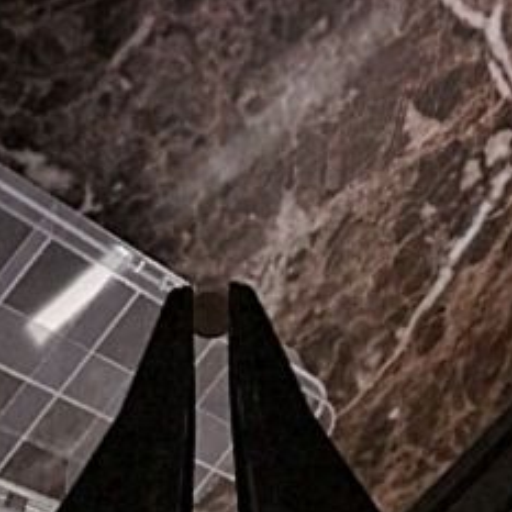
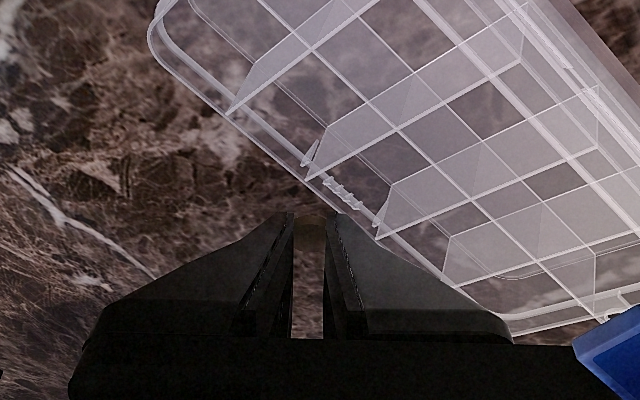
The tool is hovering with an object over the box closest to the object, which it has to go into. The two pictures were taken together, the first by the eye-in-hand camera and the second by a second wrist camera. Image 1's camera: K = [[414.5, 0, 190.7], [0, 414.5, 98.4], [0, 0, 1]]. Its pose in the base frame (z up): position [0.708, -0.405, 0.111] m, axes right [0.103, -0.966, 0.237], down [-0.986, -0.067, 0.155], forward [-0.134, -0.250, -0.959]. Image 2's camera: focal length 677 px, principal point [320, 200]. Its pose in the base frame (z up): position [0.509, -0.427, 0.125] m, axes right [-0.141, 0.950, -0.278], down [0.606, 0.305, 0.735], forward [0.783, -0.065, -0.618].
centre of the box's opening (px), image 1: [140, 364]
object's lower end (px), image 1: [209, 303]
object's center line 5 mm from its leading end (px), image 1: [210, 317]
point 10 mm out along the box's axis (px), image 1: [146, 399]
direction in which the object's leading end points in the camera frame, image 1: [0.03, -0.14, 0.99]
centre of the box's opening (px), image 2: [384, 190]
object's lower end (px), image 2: [310, 224]
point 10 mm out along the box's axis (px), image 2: [374, 222]
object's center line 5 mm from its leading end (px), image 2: [310, 241]
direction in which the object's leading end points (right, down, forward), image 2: [0.02, -0.78, 0.62]
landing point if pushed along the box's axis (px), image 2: [314, 214]
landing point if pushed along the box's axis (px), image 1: [206, 295]
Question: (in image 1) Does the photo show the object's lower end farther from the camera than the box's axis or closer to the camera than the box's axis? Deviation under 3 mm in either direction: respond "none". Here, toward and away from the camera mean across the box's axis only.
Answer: closer
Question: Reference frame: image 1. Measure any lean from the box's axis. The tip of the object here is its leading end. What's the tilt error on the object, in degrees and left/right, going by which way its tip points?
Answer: 15° right
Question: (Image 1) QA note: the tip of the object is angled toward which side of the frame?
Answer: Right
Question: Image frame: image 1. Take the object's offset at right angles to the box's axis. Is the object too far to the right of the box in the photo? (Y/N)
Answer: Y
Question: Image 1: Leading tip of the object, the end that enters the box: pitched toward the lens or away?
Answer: Away
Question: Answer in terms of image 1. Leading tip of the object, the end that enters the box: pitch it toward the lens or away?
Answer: Toward the lens
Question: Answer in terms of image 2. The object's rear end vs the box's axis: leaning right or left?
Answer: right
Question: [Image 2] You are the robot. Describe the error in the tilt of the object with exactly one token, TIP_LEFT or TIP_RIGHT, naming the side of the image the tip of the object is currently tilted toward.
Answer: TIP_LEFT
